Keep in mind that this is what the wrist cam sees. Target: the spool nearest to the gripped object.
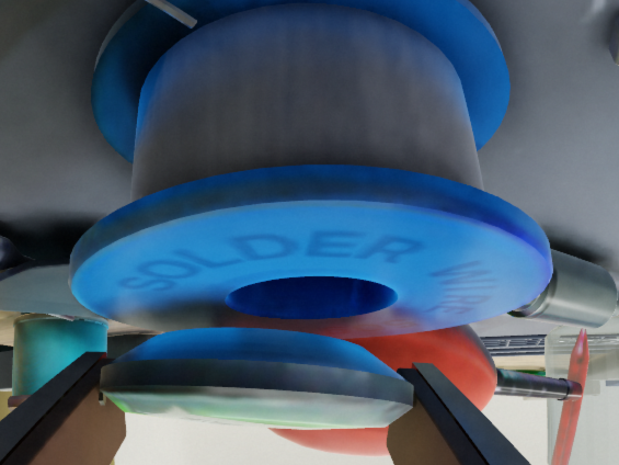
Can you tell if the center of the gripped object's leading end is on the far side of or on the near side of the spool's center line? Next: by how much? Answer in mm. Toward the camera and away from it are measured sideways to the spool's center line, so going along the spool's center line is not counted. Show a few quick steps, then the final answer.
Leading end at (258, 350), spool at (311, 301)
Gap along the axis ≈ 3.0 mm
Pushed straight on, it lands at (258, 331)
Its miss has a component of 28.5 px to the far side
Scale that way ≈ 1.51 px/mm
Offset = 28.5 / 1.51 = 18.9 mm
=> far side, 18.9 mm

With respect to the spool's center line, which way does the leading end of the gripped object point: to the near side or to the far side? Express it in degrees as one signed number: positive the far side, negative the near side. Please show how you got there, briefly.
If it were straight, the gripped object would be seen about 81° from end-on
It's seen about 81° from end-on
Its back end leans 81 - 81 = 0°
=> 0

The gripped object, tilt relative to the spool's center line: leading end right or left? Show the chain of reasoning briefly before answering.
Leading end at (258, 350)
10 mm back along its center line: (255, 413)
If it were straight, that would be at (259, 413)
The difference has a component of 4.3 px left
At about 6.4 px/mm, that's 4.3 / 6.4 = 0.7 mm
Its back end leans asin(0.7 / 10) = 4° that way, so its leading end points right
=> right
